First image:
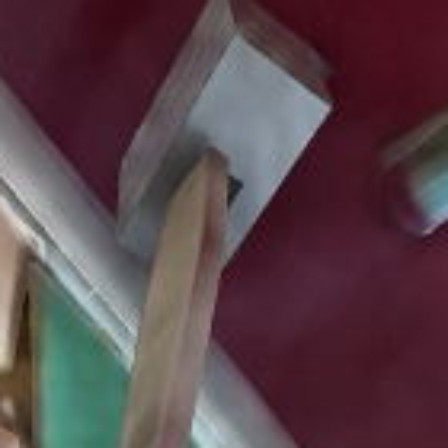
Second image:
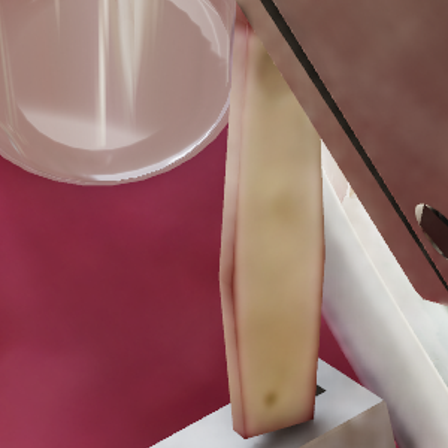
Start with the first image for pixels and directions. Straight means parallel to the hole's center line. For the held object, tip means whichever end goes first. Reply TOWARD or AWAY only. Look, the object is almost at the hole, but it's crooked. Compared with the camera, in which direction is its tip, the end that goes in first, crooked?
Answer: TOWARD
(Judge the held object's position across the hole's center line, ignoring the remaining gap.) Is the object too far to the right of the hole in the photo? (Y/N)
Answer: N
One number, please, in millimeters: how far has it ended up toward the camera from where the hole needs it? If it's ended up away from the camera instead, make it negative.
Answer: +7 mm
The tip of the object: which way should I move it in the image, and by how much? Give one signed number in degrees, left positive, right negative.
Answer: 9°
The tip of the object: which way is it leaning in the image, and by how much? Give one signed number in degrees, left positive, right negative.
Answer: -9°
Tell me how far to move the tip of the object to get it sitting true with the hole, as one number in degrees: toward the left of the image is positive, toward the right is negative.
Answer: 9°
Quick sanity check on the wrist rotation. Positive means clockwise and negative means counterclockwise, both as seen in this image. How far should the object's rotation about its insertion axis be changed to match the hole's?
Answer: -3°
